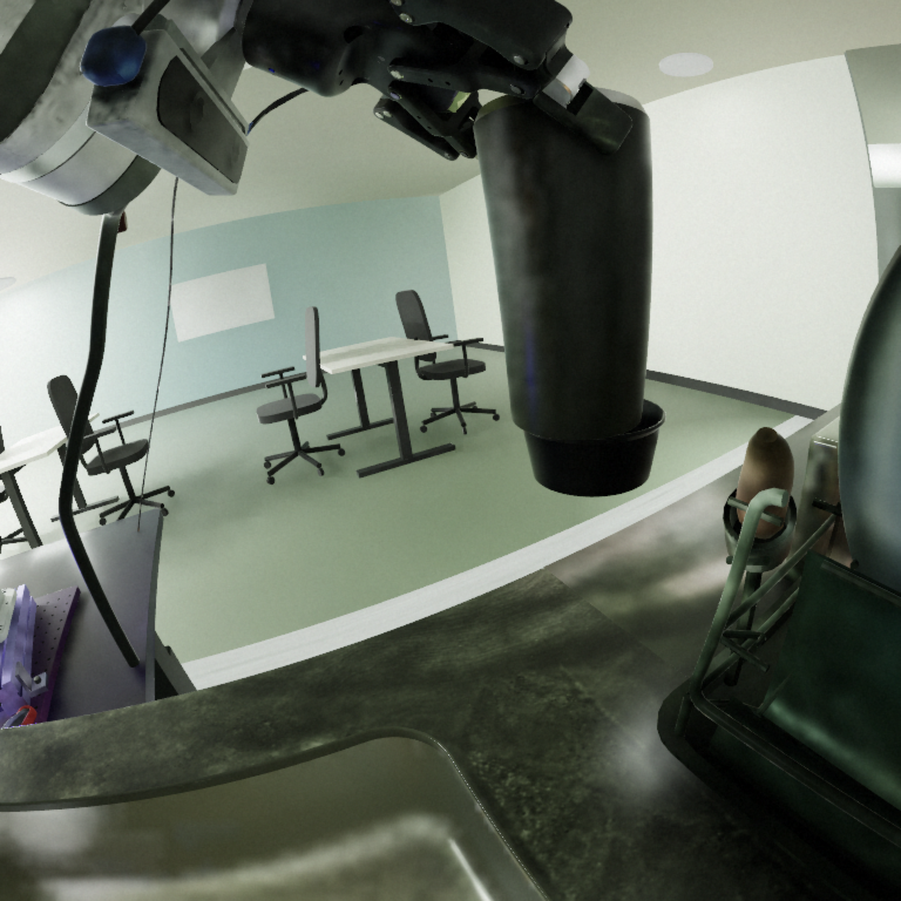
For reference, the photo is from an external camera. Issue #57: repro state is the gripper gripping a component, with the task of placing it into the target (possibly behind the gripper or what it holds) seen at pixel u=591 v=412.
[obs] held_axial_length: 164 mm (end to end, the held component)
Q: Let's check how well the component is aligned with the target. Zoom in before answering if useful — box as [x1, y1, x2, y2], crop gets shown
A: [230, 0, 750, 520]
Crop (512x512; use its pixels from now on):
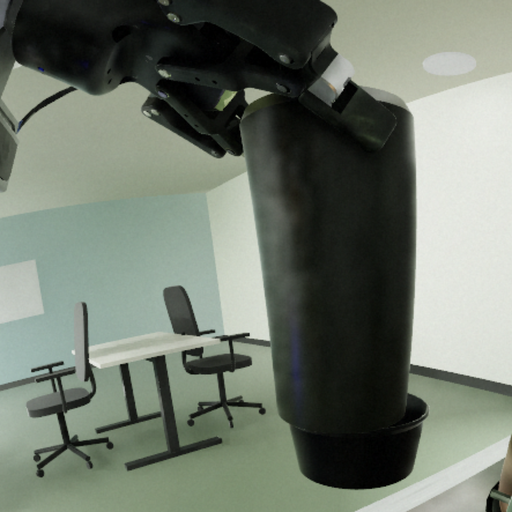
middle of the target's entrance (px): [356, 406]
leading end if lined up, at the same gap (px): [355, 400]
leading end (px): [341, 408]
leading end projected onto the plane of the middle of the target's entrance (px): [341, 413]
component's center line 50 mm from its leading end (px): [339, 317]

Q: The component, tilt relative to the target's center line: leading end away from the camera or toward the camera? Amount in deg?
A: away, 3°

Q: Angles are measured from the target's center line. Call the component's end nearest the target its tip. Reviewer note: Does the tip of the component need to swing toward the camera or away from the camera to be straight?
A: The tip needs to swing 3° toward the camera.
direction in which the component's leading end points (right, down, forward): [0.11, 0.91, 0.41]
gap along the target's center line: 0.3 cm
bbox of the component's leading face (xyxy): [277, 388, 405, 434]

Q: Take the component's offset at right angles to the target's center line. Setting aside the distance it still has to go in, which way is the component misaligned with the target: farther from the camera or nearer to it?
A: Nearer

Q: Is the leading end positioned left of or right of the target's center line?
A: left
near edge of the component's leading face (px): [341, 434]

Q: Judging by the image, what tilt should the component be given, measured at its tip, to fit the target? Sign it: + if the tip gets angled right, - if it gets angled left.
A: 2°

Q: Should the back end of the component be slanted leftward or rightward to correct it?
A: It should be slanted leftward.
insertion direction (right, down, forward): [0.13, 0.93, 0.35]
